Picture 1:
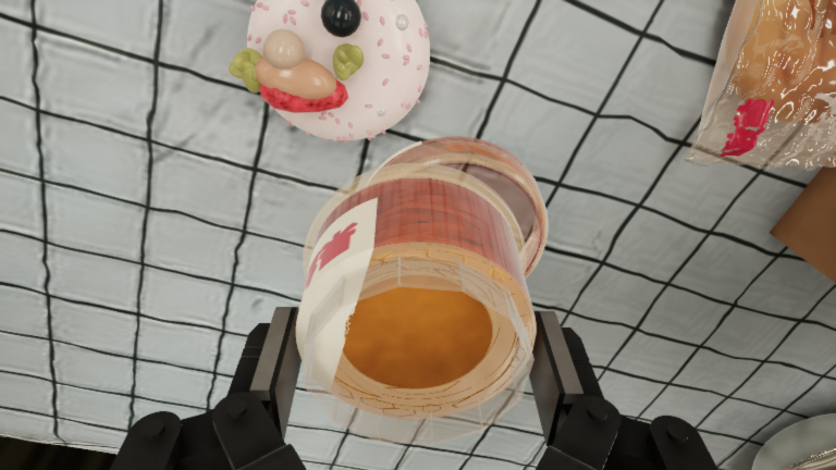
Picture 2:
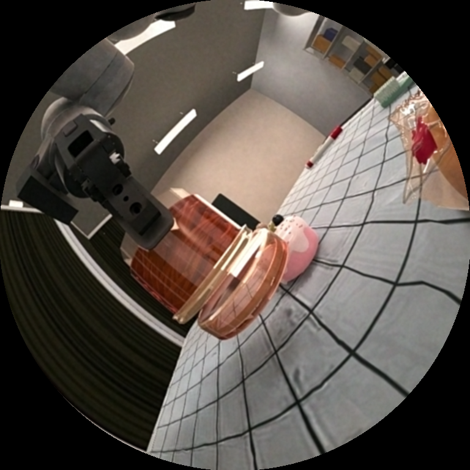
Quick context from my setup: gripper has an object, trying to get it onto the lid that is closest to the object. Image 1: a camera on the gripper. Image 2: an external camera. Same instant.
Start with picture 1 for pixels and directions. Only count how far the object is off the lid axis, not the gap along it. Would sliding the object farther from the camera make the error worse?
Yes

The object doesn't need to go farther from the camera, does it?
No, it doesn't.

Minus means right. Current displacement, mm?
15.4 mm

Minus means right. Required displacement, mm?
-15.4 mm

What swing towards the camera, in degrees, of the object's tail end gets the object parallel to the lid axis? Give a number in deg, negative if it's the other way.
-2.7

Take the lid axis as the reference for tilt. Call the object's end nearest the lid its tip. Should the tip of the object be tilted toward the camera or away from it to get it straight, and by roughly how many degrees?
Toward the camera, 2.7°
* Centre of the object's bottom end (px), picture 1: [414, 258]
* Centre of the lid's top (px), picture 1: [453, 241]
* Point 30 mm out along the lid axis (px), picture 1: [459, 292]
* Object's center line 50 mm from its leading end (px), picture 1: [416, 352]
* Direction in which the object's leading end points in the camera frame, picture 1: [-0.02, -0.54, 0.84]
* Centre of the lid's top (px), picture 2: [229, 274]
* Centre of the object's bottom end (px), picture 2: [216, 277]
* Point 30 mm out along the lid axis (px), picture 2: [190, 247]
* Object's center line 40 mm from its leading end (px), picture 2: [173, 242]
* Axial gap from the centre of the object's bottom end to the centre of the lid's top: 4.4 mm
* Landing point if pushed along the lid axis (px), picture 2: [221, 280]
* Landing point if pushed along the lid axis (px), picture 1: [414, 251]
